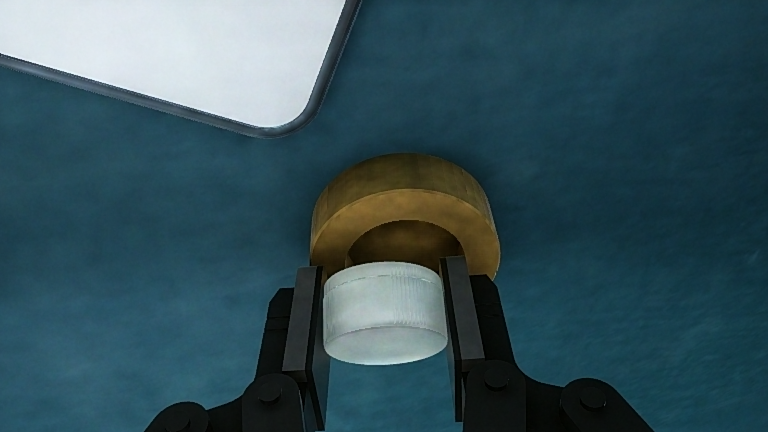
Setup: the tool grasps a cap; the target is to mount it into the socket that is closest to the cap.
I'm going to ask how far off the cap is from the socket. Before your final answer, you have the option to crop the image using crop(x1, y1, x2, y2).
crop(290, 120, 600, 430)
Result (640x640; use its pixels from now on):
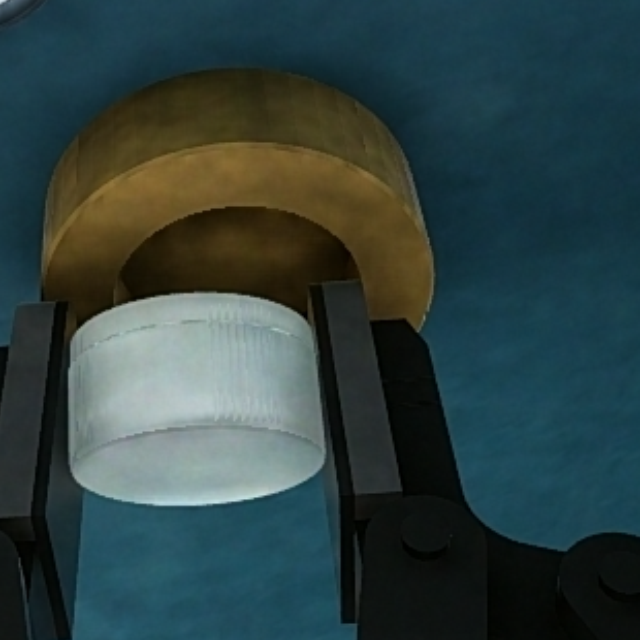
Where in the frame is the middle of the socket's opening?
[238, 300]
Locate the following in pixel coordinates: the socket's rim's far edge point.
[242, 384]
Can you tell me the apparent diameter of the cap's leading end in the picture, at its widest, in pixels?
242 px
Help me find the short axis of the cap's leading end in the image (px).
94 px
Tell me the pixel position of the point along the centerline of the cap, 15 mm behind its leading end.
[197, 457]
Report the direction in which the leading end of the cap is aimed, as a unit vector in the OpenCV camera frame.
[-0.05, -0.87, 0.48]
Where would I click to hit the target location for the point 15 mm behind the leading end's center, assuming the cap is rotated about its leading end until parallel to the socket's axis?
[196, 435]
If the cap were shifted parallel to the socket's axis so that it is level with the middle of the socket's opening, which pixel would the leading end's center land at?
[189, 301]
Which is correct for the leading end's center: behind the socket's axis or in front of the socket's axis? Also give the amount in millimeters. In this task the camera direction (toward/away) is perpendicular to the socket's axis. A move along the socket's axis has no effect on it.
in front, 1 mm
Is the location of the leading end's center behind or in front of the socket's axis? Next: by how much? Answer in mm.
in front, 1 mm
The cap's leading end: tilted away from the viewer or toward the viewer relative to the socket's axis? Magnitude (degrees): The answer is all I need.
toward, 21 degrees
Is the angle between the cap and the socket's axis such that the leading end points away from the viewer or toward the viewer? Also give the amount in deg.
toward, 21 degrees
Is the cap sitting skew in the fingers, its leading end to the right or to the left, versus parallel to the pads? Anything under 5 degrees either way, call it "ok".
ok
